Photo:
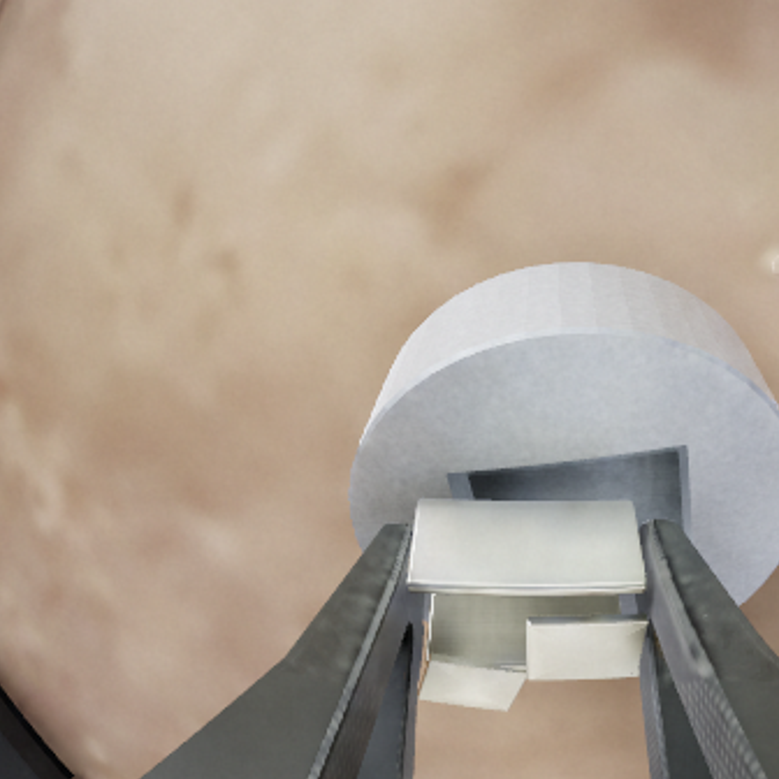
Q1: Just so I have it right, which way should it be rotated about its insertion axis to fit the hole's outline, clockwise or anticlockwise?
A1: Anticlockwise
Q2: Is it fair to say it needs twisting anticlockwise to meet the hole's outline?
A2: Yes
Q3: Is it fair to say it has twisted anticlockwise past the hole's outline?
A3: No
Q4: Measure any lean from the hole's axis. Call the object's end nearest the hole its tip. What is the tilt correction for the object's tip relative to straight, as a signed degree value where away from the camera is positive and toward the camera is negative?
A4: +8.4°
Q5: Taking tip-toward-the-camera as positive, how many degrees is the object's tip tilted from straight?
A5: 8.4 degrees
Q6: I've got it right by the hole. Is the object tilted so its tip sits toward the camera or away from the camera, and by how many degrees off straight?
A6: Tip toward the camera, 8.4°
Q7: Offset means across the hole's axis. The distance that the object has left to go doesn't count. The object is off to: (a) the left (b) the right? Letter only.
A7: a
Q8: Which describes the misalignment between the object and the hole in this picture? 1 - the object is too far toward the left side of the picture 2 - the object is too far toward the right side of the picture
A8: 1
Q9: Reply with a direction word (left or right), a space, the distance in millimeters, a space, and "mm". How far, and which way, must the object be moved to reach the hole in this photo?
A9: right 9 mm
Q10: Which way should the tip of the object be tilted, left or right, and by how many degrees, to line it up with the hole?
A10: Right, 1.9 degrees
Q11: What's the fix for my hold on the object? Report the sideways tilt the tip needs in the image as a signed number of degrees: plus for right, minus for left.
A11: 1.9°
